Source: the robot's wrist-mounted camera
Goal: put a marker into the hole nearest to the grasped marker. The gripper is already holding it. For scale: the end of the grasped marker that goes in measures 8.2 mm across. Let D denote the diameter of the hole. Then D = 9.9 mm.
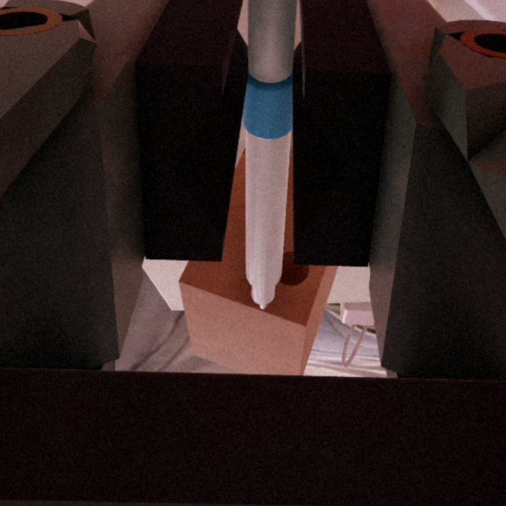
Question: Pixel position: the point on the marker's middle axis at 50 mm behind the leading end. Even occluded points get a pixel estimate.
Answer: (266, 180)

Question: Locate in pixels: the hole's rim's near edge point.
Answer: (290, 285)

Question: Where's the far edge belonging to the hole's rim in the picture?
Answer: (291, 251)

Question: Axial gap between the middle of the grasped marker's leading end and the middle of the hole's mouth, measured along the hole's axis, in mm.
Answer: 6.0 mm

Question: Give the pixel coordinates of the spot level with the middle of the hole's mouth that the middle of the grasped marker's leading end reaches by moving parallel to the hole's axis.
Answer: (262, 317)

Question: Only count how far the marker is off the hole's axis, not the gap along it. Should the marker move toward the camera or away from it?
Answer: away

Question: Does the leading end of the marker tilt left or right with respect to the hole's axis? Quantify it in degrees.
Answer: 0 degrees

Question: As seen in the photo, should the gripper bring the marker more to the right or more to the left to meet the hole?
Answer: It should bring it more to the right.

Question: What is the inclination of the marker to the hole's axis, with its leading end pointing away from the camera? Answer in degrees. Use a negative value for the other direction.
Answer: -5

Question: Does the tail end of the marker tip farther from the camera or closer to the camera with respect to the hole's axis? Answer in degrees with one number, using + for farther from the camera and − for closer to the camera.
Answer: +5
